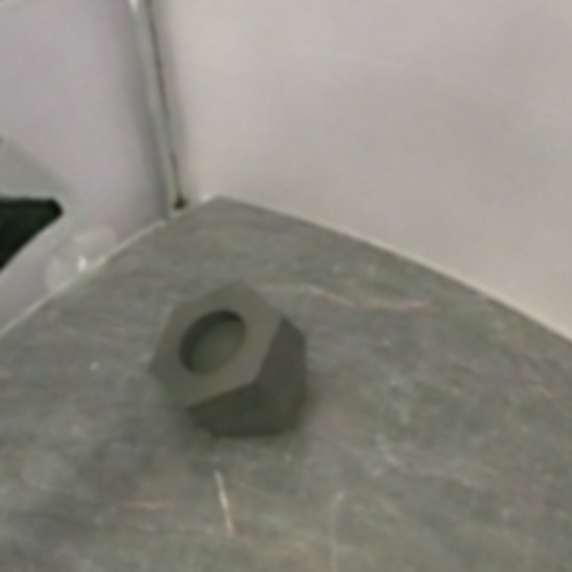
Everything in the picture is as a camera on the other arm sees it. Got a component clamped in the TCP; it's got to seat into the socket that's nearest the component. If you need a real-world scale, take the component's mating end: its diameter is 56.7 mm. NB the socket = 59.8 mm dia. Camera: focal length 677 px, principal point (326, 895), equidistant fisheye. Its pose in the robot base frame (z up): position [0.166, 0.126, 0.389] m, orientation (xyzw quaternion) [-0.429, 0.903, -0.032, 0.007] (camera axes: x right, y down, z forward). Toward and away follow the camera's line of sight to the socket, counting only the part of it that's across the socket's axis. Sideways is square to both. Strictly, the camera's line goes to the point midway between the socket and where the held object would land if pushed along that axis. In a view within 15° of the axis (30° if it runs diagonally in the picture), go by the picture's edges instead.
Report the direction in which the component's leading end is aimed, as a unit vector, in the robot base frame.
[-0.03, -0.43, -0.90]
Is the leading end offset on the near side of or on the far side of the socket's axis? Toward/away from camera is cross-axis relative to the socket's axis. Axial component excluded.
far side
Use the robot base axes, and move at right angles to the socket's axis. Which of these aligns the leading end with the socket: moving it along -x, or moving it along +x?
-x
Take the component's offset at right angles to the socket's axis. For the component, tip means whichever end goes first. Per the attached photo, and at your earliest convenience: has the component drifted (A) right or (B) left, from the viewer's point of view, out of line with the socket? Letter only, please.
B
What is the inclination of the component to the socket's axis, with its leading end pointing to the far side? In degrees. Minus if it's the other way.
-2
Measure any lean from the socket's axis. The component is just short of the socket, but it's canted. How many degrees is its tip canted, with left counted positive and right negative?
+5°
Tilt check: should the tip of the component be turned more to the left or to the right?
right
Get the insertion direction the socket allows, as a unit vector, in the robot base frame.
[0.00, -0.51, -0.86]
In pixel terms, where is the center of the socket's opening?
(211, 341)
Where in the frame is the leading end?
(81, 260)
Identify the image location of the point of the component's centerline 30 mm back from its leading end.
(53, 239)
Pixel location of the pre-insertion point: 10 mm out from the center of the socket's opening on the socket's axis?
(204, 336)
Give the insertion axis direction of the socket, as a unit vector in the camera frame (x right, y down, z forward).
[0.38, -0.27, 0.89]
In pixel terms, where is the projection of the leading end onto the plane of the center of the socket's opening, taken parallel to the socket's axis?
(185, 327)
